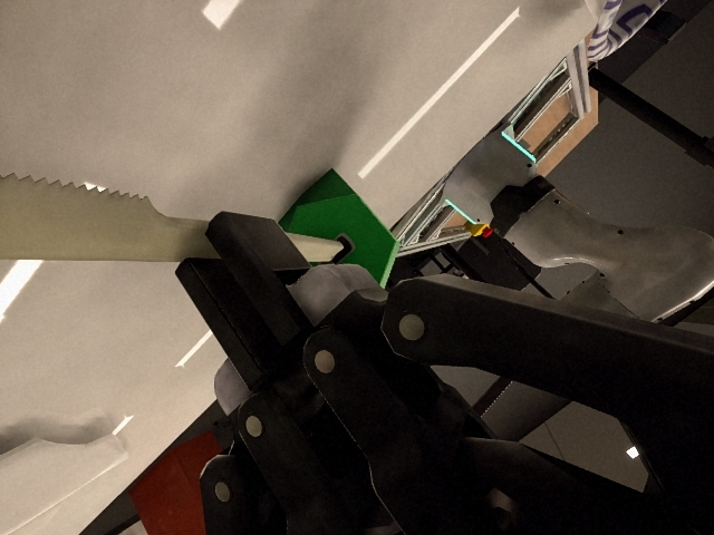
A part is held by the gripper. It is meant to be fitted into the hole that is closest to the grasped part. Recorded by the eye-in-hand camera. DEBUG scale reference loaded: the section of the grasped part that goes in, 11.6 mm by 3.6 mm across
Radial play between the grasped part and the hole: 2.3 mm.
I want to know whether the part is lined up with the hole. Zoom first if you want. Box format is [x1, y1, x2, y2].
[260, 200, 380, 320]
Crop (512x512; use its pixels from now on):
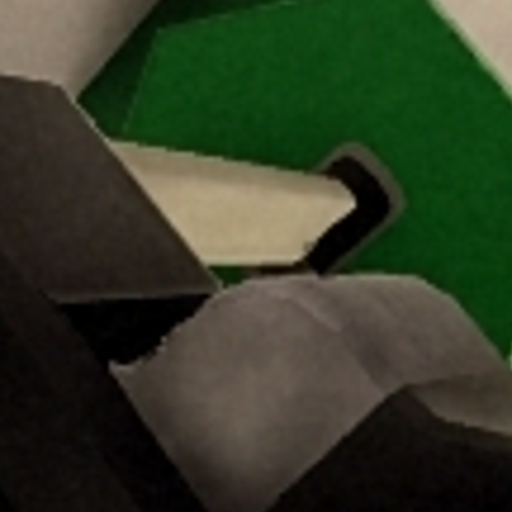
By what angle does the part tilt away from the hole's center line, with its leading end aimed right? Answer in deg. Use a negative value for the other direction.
15
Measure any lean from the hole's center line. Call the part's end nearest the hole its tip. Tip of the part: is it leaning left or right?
Right.
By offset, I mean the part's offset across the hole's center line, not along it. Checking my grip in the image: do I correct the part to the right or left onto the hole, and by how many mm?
Left, 2 mm
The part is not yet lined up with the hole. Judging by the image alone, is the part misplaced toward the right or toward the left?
Toward the right
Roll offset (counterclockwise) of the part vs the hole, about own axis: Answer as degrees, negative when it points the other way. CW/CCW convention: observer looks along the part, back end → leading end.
0
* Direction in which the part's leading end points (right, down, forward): [0.42, -0.01, 0.91]
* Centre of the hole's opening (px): (318, 226)
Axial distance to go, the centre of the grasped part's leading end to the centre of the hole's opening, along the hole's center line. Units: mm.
Can't tell exactly when looking along the axis: about 0 to 7 mm. A look from the side would help.
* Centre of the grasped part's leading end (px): (323, 222)
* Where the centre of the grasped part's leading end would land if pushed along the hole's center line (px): (332, 222)
